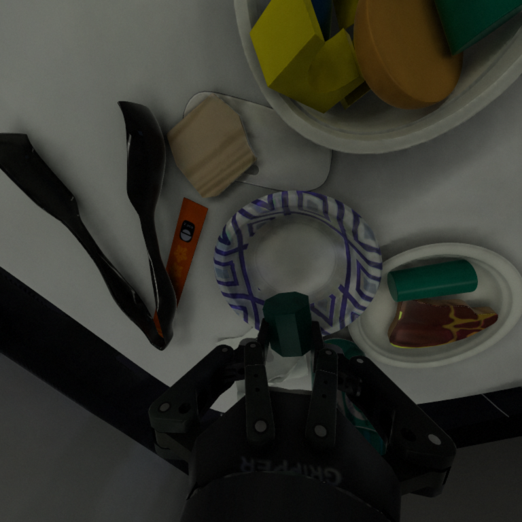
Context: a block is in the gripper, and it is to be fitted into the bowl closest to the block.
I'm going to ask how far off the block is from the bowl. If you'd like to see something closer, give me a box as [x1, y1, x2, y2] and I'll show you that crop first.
[160, 100, 480, 420]
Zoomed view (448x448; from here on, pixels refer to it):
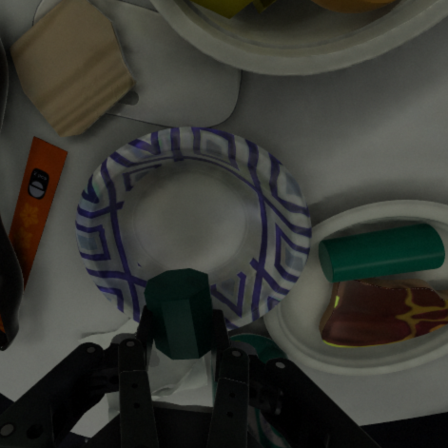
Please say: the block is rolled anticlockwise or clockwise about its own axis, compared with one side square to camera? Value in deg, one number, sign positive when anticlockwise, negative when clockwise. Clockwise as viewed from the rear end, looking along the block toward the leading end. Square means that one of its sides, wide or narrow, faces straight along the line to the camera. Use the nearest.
13.2
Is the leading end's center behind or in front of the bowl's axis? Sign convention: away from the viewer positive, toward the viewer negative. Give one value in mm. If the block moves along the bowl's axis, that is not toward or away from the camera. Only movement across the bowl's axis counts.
31.9
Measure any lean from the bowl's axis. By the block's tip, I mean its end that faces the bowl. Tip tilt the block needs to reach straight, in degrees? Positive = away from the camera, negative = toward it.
-8.3°
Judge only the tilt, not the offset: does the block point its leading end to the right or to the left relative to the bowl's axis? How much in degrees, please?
right, 0.5°
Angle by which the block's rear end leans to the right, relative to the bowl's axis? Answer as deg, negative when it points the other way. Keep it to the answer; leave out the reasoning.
-0.5
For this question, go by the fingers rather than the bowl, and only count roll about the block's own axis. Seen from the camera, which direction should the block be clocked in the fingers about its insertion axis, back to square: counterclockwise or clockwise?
clockwise
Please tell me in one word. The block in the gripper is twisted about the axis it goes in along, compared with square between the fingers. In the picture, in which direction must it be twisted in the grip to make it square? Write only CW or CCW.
CW
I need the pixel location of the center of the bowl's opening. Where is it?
[185, 250]
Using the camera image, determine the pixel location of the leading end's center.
[183, 295]
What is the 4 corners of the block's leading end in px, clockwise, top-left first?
[164, 270], [192, 267], [201, 319], [174, 321]
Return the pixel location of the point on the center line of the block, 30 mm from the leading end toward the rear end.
[180, 322]
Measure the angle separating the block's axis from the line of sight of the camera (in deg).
30.5°
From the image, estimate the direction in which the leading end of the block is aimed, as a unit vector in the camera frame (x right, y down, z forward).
[0.16, -0.31, 0.94]
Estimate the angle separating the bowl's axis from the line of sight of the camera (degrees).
30.9°
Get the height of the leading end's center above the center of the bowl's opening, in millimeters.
5.6 mm
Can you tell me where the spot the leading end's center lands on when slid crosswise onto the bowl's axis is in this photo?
[184, 255]
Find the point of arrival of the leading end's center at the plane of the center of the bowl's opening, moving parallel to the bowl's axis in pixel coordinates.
[183, 290]
